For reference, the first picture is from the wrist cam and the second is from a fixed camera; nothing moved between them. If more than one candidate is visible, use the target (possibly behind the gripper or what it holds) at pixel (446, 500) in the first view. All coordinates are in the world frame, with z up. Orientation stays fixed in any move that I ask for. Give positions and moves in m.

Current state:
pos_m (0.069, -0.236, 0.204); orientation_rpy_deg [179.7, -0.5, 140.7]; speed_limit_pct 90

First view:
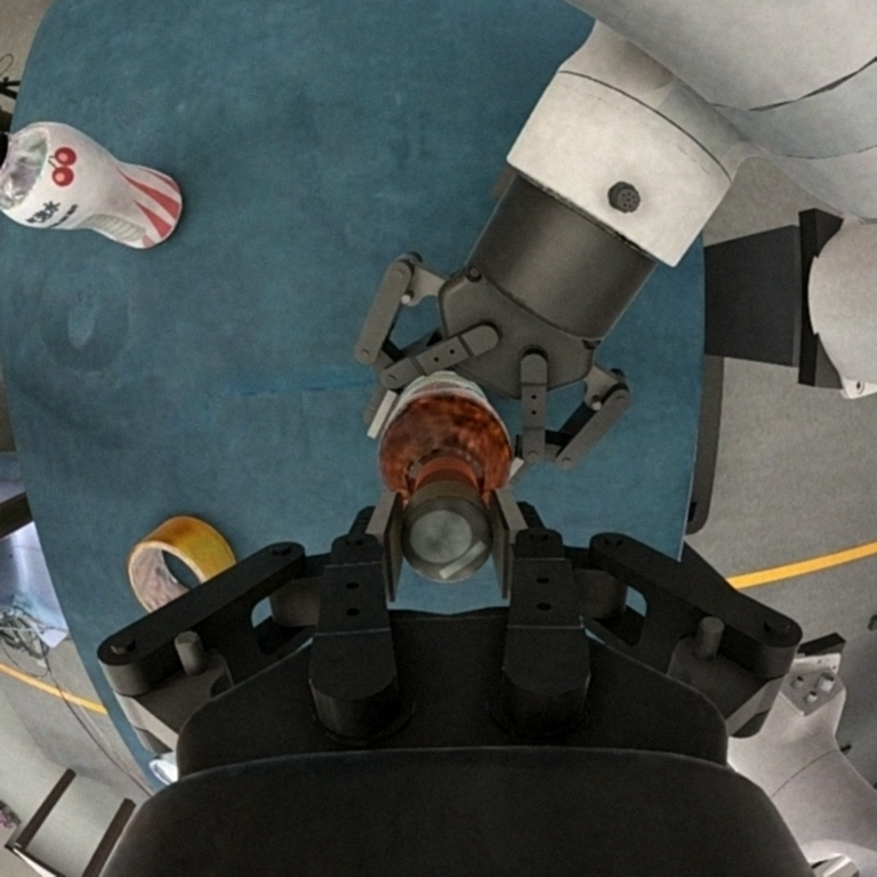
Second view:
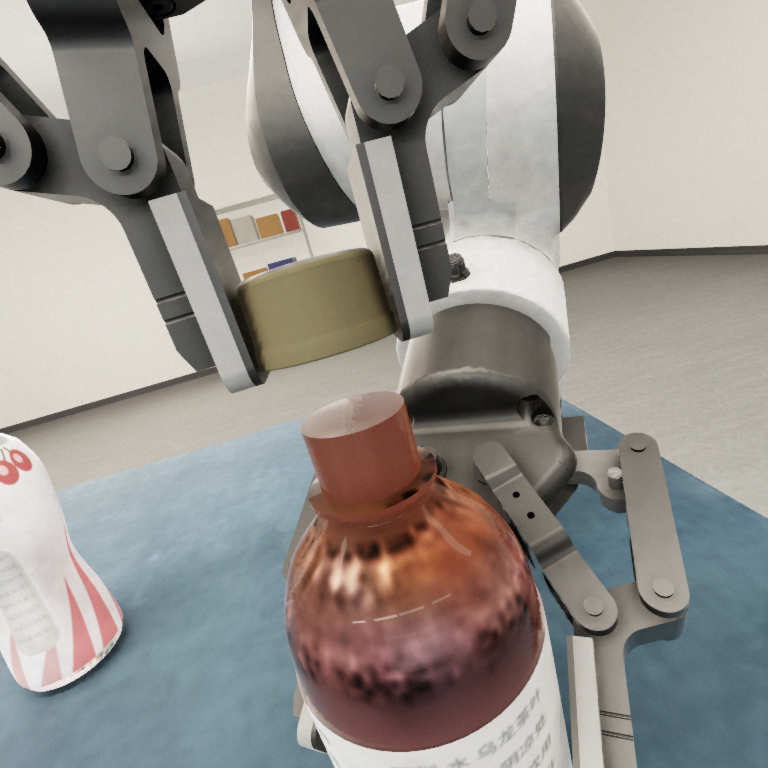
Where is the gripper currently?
(0.069, -0.236, 0.204)
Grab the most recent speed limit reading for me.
90%
